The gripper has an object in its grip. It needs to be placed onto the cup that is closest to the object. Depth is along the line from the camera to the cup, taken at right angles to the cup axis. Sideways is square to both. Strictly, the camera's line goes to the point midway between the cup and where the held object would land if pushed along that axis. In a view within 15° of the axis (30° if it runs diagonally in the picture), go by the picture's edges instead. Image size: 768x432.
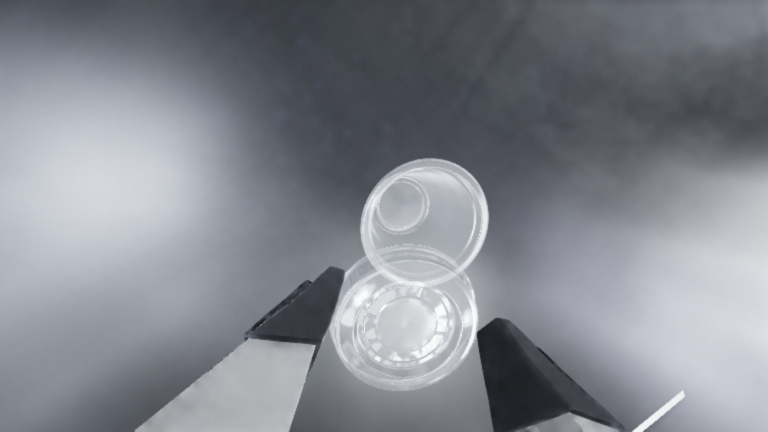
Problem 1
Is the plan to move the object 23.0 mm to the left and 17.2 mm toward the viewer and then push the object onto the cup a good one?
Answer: Not yet. That move goes the wrong way. Tilt the object's tail end 4 degrees to the right and 5 degrees away from the viewer, pivoting on its leading end. Shift the object 23.0 mm to the right and 17.2 mm toward the viewer. Then guide it straight on.
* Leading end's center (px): (403, 315)
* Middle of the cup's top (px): (428, 227)
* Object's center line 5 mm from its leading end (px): (406, 325)
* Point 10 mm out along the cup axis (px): (440, 237)
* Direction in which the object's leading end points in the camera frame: [-0.09, -0.21, 0.97]
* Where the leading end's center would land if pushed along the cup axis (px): (398, 304)
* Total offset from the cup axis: 28.7 mm
